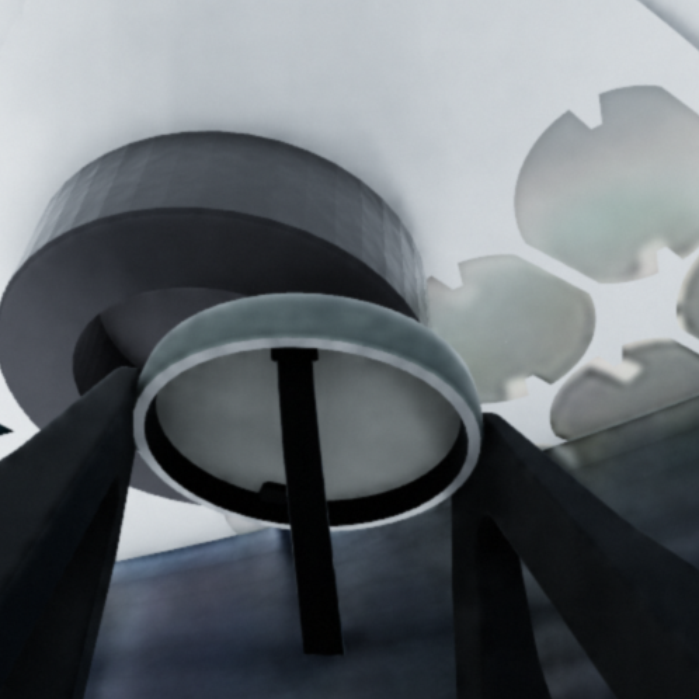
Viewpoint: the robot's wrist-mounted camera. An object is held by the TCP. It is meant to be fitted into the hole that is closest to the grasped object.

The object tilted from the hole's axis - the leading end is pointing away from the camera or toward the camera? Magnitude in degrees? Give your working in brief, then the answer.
If it were straight, the object would be seen about 50° from end-on
It's seen about 54° from end-on
Its tail end leans 54 - 50 = 4° away from the camera, so its leading end points toward the camera
Answer: Toward, 4 degrees
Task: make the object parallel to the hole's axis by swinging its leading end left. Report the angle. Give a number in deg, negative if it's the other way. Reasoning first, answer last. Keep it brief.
Leading end at [309, 399]
30 mm back along its center line: [291, 596]
If it were straight, that would be at [295, 590]
The difference has a component of 2.2 px left
At about 8.35 px/mm, that's 2.2 / 8.35 = 0.3 mm
Its tail end leans asin(0.3 / 30) = 1° that way, so its leading end points right
Answer: 1
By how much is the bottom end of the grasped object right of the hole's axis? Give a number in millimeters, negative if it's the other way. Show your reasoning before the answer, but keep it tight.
Leading end at [309, 399], hole at [208, 391]
Gap along the axis ≈ 17.3 mm
Pushed straight in, it lands at [314, 314]
Its miss has a component of 94.9 px right
Scale that way ≈ 5.96 px/mm
Offset = 94.9 / 5.96 = 15.9 mm
Answer: 15.9
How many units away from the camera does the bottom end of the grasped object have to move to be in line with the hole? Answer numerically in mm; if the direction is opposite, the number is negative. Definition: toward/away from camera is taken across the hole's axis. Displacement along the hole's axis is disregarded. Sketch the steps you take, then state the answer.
Leading end at [309, 399], hole at [208, 391]
Gap along the axis ≈ 17.3 mm
Pushed straight in, it lands at [314, 314]
Its miss has a component of 89.6 px toward the camera
Scale that way ≈ 4.03 px/mm
Offset = 89.6 / 4.03 = 22.2 mm
Answer: 22.2
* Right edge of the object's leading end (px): [464, 417]
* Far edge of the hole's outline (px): [204, 469]
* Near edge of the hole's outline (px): [215, 289]
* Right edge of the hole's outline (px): [347, 409]
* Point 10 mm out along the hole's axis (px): [200, 436]
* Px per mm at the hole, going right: 5.6
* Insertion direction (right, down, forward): [0.09, -0.67, 0.74]
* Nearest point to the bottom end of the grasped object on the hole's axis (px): [194, 471]
